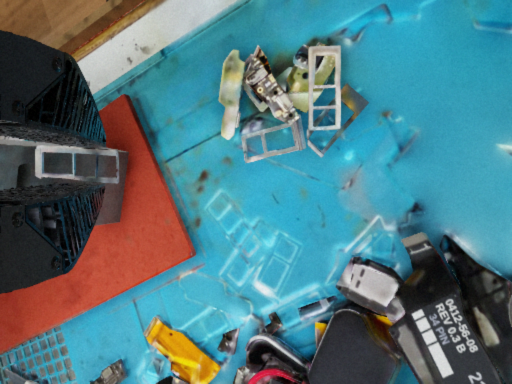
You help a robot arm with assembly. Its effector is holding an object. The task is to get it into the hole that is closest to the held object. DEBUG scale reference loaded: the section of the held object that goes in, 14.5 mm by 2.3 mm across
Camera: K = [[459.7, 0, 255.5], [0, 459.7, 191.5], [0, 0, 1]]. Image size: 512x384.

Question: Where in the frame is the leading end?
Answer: (35, 161)
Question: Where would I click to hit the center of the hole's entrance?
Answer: (23, 184)
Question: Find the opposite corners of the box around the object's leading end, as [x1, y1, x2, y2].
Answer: [34, 145, 37, 177]
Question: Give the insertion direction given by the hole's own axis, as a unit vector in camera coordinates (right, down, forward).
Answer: [-0.90, -0.19, 0.40]
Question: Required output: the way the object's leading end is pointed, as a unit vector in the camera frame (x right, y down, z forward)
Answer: [-1.00, -0.07, 0.07]
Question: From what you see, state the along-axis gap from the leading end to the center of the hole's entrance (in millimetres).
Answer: 5.6 mm
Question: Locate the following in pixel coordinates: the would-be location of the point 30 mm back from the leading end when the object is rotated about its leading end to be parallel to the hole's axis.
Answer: (88, 173)
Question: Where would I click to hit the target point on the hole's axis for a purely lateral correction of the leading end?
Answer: (32, 186)
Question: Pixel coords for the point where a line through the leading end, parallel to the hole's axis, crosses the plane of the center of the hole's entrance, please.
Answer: (26, 158)
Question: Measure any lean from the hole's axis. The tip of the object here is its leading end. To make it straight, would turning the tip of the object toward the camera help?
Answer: No
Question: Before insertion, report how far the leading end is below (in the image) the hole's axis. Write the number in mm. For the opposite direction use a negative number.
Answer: -11.2
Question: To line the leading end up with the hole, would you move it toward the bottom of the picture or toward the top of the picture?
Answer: Down
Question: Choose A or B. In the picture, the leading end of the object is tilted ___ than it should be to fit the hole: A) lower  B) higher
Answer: A
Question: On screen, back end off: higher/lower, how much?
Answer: Higher, 9.6°
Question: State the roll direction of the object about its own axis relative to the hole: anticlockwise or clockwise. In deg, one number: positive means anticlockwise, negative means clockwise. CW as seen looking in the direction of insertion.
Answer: +1.8
